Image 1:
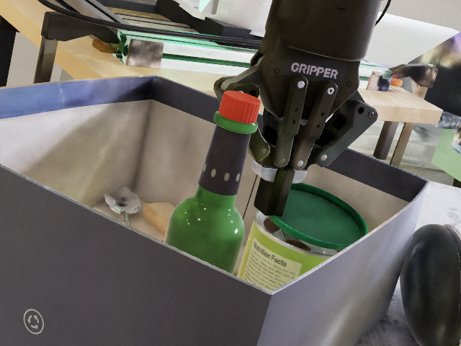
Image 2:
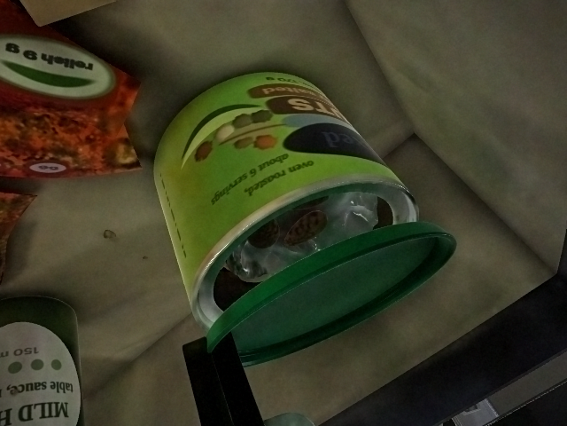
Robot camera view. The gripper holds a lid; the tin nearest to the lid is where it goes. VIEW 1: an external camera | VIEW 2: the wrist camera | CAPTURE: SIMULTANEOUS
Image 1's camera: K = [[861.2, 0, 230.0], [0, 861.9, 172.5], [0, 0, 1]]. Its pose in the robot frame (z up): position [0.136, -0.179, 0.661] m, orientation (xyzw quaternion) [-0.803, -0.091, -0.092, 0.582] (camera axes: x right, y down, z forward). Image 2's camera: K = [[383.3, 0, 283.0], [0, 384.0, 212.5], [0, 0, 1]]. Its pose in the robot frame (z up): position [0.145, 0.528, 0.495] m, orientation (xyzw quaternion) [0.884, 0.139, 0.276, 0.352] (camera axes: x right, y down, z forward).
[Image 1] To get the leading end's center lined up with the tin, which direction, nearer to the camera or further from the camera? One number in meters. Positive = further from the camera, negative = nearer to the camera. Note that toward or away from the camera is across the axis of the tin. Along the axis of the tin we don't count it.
-0.0011
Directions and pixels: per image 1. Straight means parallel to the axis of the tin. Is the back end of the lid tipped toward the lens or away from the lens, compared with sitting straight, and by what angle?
Toward the lens, 7°
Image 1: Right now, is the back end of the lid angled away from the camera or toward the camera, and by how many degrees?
Toward the camera, 7 degrees
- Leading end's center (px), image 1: [312, 217]
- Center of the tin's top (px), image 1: [308, 230]
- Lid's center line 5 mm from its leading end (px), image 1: [314, 212]
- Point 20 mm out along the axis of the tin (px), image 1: [316, 206]
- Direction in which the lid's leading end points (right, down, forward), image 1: [-0.32, 0.84, 0.43]
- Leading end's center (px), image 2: [327, 294]
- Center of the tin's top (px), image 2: [313, 273]
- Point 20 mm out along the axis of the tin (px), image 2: [340, 322]
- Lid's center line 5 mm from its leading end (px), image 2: [334, 308]
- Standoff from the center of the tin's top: 0.0100 m
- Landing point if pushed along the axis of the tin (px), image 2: [314, 271]
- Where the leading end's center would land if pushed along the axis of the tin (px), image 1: [308, 229]
